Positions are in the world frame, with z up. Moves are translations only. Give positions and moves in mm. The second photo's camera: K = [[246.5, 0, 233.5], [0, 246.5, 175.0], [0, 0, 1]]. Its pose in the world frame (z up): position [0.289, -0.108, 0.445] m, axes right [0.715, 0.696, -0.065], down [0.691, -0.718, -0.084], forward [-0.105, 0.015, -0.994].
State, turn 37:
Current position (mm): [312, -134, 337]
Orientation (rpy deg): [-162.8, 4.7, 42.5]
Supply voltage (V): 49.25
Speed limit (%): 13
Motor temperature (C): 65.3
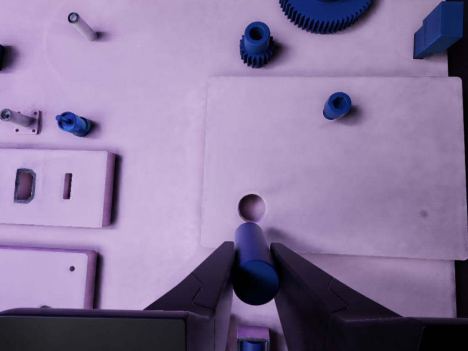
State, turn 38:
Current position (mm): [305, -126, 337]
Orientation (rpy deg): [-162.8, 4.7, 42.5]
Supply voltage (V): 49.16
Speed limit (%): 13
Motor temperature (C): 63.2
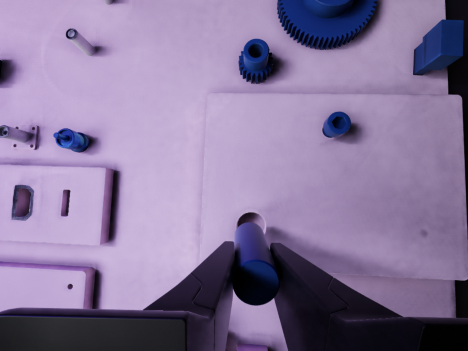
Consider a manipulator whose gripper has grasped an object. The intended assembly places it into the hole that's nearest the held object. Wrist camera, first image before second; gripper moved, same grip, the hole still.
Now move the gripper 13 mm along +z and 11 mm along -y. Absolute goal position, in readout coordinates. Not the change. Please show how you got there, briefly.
Now at [305, -126, 337]
Move by [0, -11, 13]
x: 305 + 0 = 305
y: -126 - 11 = -137
z: 337 + 13 = 350
Final answer: [305, -137, 350]
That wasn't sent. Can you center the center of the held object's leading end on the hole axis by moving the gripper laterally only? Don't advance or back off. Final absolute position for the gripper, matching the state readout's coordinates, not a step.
[304, -123, 337]
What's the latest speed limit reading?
13%
